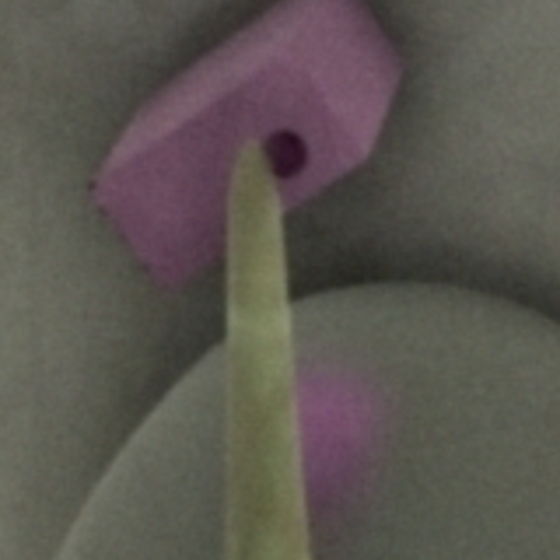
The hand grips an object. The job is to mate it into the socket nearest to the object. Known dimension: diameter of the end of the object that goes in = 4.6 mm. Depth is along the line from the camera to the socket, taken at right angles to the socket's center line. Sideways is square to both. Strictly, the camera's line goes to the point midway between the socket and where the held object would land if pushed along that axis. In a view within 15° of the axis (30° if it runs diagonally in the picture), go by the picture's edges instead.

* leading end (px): (251, 150)
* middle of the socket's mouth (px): (283, 154)
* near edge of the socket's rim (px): (294, 133)
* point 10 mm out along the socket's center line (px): (268, 185)
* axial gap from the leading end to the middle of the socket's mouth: 0.6 cm
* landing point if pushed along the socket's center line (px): (261, 132)

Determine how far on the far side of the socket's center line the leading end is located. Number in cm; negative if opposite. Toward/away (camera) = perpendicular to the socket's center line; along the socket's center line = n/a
-0.1

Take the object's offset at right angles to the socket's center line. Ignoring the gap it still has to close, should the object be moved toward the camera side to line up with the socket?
No

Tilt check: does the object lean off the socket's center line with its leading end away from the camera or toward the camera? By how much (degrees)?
away, 6°

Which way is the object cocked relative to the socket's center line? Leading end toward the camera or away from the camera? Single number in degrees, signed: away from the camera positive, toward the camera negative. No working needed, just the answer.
+6

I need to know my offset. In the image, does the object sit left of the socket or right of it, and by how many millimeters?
Left of it, 3 mm

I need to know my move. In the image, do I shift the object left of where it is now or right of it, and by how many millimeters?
Right of it, 3 mm
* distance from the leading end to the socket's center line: 0.3 cm
